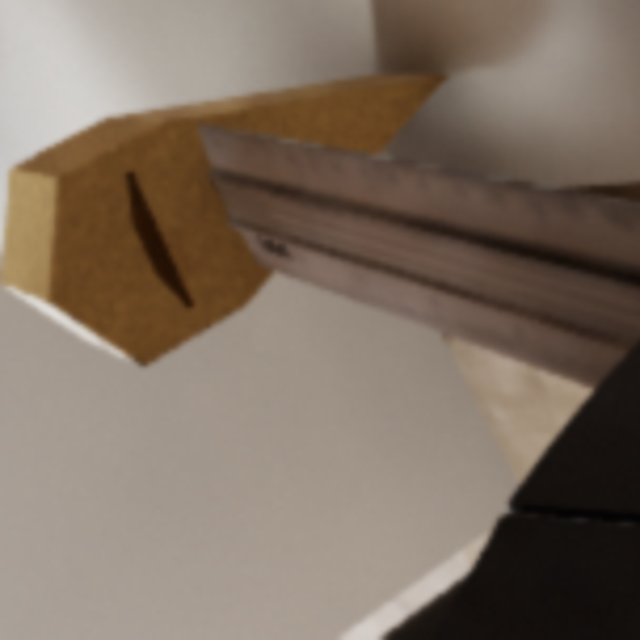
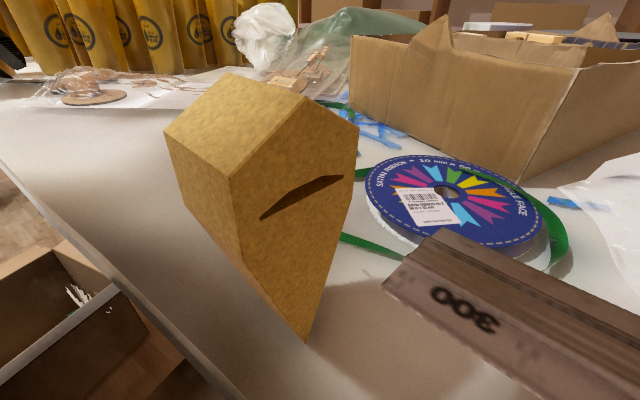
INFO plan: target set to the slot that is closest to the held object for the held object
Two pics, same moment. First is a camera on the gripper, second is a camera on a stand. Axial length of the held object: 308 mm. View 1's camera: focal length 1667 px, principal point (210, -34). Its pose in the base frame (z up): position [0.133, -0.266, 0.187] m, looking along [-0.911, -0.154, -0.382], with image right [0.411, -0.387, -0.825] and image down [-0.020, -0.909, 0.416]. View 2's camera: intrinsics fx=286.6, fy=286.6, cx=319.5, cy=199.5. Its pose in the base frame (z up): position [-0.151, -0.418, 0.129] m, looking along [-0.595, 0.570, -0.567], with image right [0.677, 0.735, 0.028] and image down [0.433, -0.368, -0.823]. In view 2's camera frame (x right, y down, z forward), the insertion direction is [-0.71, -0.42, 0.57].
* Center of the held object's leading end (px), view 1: (224, 197)
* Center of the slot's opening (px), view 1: (153, 243)
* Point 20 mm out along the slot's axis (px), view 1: (188, 252)
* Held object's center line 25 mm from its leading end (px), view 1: (273, 211)
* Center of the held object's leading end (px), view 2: (415, 250)
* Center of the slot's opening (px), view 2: (306, 190)
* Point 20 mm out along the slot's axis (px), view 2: (360, 221)
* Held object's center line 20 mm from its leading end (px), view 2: (496, 294)
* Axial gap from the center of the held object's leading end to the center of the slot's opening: 32 mm
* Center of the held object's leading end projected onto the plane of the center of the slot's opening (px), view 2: (328, 200)
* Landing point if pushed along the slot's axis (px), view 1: (166, 187)
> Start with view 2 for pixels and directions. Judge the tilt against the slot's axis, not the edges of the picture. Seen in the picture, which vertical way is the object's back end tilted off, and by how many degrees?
Up, 2°
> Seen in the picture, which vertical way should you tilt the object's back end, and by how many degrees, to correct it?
Down, 2°
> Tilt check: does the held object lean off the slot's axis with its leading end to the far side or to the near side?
Far side
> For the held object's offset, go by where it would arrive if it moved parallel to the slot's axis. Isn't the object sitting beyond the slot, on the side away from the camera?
Yes
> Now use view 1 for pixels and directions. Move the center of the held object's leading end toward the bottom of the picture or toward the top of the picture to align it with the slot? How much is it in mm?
13 mm down
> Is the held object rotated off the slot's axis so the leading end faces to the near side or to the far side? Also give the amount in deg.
2° to the far side
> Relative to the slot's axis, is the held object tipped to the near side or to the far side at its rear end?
Near side
